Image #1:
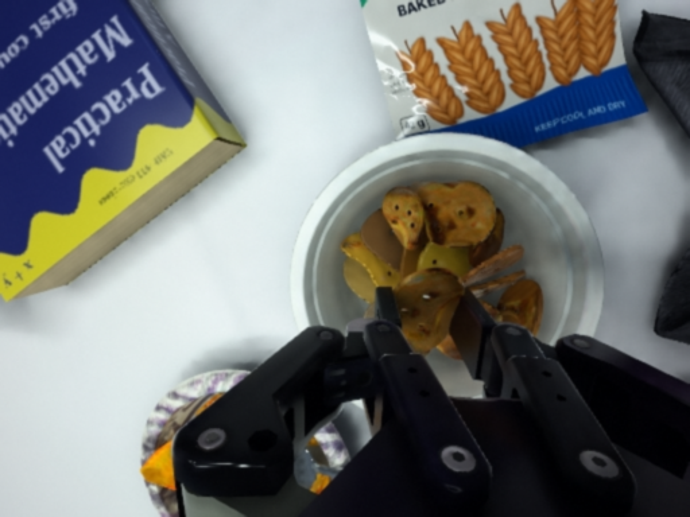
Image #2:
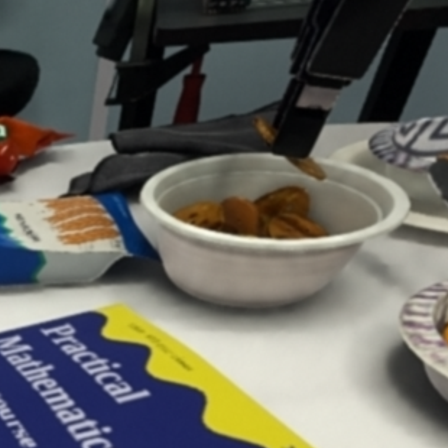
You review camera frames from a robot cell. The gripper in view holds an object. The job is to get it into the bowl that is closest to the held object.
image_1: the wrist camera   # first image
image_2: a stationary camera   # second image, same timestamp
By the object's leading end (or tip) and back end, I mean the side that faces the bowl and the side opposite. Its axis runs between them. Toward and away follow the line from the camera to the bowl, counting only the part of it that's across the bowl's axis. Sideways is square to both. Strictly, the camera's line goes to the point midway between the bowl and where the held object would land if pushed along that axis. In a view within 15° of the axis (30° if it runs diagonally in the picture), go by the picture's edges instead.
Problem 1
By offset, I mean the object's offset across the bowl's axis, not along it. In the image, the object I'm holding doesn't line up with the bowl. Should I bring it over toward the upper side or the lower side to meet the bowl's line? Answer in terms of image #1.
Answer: upper
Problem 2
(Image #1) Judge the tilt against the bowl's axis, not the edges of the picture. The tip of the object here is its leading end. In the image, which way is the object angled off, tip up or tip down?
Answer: Tip up
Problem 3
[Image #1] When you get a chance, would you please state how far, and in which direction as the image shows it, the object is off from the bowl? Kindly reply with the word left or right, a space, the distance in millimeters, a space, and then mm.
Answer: left 10.0 mm
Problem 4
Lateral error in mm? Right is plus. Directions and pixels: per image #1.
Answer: -10.0 mm
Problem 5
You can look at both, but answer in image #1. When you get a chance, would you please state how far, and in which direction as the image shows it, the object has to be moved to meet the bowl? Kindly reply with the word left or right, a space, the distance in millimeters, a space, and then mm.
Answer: right 10.0 mm
